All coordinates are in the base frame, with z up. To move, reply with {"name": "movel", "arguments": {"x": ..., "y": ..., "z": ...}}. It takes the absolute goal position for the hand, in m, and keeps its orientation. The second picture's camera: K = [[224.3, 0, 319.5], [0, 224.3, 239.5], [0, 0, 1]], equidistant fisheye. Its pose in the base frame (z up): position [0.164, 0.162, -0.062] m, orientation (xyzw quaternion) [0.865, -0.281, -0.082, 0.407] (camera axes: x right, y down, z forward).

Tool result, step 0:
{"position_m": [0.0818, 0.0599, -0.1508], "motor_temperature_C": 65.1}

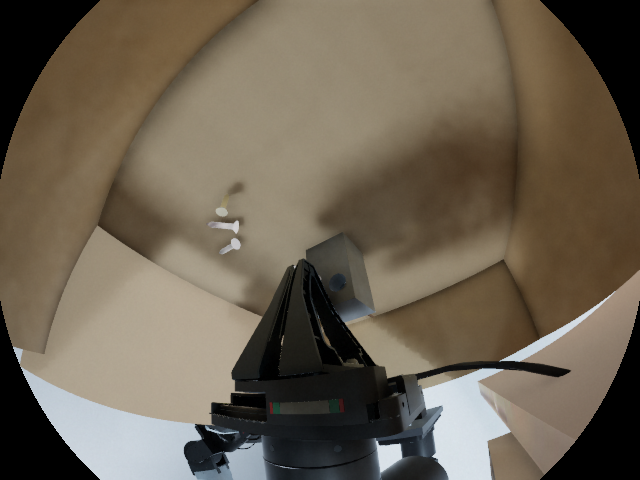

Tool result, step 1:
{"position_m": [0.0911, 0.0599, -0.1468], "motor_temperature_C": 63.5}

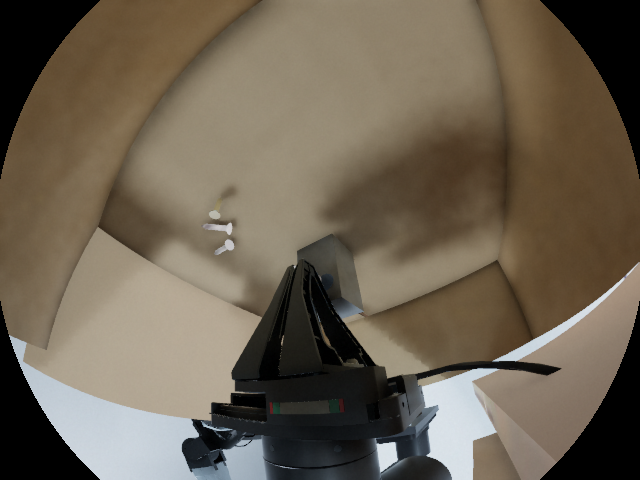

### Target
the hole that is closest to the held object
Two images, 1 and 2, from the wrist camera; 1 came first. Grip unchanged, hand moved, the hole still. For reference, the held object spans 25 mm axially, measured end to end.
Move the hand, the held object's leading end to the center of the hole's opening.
{"name": "movel", "arguments": {"x": 0.0956, "y": 0.0545, "z": -0.1464}}
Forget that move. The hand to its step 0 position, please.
{"name": "movel", "arguments": {"x": 0.0818, "y": 0.0599, "z": -0.1508}}
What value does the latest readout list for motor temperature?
63.5 C
